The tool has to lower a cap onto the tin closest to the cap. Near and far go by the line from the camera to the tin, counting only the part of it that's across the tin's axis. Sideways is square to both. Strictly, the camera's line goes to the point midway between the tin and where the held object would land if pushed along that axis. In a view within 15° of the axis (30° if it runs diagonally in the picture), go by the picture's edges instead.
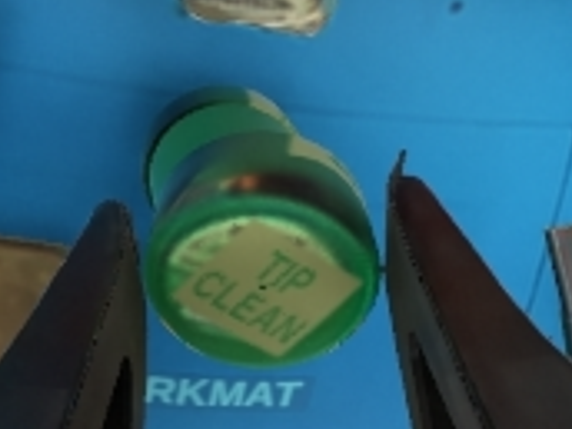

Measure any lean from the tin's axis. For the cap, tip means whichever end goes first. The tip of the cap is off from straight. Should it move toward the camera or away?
toward

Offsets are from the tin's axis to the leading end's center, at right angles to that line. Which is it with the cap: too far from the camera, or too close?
Too close to the camera, 2 mm.

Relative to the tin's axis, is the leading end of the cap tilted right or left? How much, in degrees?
right, 10.8 degrees

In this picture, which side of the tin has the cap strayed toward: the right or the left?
It has strayed toward the right.

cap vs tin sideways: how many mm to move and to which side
2 mm, left

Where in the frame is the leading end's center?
[261, 224]

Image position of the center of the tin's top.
[242, 210]

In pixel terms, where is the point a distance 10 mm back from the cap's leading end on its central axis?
[262, 259]

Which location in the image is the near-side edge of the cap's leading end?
[222, 136]

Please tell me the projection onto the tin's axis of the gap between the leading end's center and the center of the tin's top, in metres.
0.010 m

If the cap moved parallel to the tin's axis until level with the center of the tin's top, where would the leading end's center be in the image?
[246, 195]

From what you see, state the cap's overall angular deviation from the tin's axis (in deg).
11.6 degrees
